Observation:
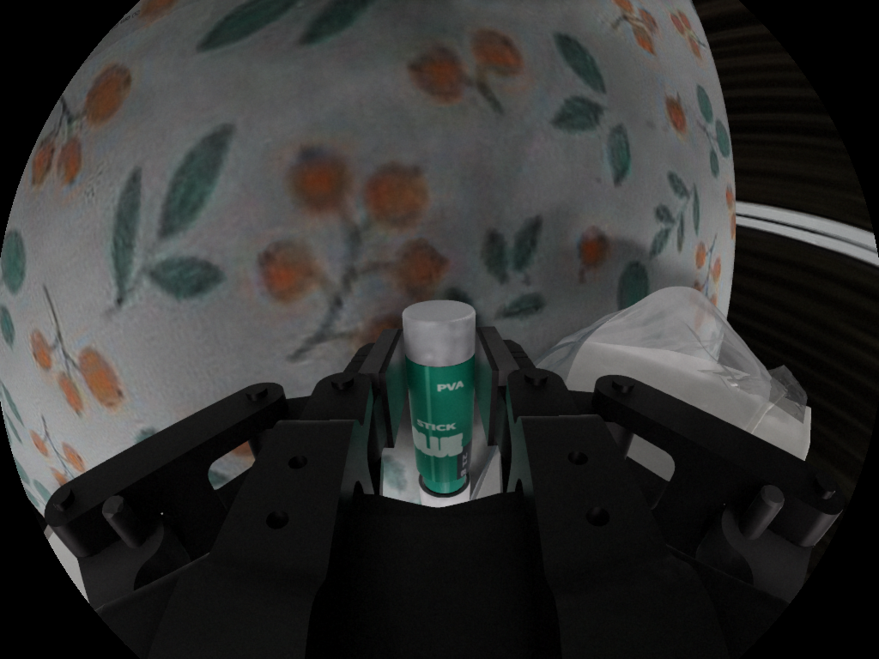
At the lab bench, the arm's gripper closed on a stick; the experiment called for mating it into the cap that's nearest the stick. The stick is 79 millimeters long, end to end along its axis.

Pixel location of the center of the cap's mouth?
(444, 478)
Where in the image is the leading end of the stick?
(444, 477)
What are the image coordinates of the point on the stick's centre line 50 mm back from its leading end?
(441, 386)
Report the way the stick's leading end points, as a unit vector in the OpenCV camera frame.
[0.03, 0.93, 0.37]
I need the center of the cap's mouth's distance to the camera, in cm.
14.8 cm
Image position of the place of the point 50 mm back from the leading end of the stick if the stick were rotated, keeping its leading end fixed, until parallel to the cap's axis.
(440, 385)
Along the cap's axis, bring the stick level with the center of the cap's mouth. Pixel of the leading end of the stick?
(444, 481)
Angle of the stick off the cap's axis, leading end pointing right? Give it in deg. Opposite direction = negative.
0
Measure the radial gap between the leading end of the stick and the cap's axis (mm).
1.9 mm
